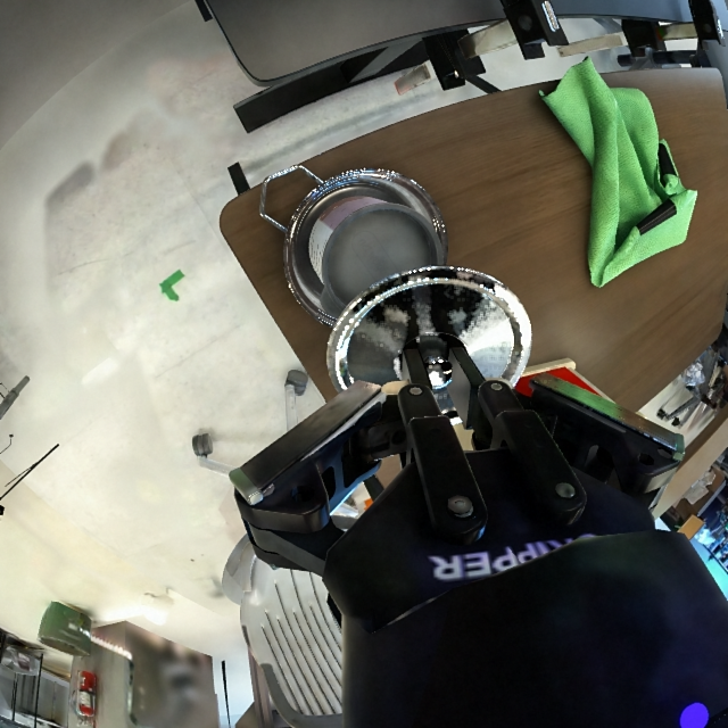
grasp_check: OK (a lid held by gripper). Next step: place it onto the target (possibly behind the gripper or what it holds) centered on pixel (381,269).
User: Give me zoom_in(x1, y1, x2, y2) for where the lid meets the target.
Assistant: zoom_in(250, 110, 620, 480)
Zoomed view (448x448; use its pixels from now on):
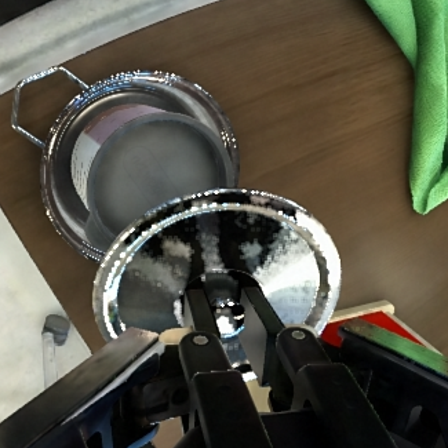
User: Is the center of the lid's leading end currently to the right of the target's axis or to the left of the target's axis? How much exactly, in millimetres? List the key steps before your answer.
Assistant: Leading end at (219, 299), target at (158, 193)
Gap along the axis ≈ 36.4 mm
Pushed straight on, it lands at (187, 262)
Its miss has a component of 31.7 px to the right
Scale that way ≈ 2.16 px/mm
Offset = 31.7 / 2.16 = 14.7 mm
Final answer: 14.7 mm right
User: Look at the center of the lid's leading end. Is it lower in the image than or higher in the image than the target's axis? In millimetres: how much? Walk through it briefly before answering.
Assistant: Leading end at (219, 299), target at (158, 193)
Gap along the axis ≈ 36.4 mm
Pushed straight on, it lands at (187, 262)
Its miss has a component of 72.5 px toward the bottom of the picture
Scale that way ≈ 2.14 px/mm
Offset = 72.5 / 2.14 = 33.9 mm
Final answer: 33.9 mm lower
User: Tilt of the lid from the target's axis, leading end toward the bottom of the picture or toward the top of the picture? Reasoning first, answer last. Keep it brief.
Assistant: Leading end at (219, 299)
10 mm back along its center line: (223, 317)
If it were straight, that would be at (230, 312)
The difference has a component of 4.7 px toward the bottom of the picture
At about 2.31 px/mm, that's 4.7 / 2.31 = 2.0 mm
Its back end leans asin(2.0 / 10) = 12° that way, so its leading end points toward the top of the picture
Final answer: up
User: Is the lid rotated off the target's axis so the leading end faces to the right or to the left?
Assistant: right
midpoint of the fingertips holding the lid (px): (221, 311)
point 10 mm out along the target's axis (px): (165, 199)
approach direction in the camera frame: [-0.25, -0.48, 0.84]
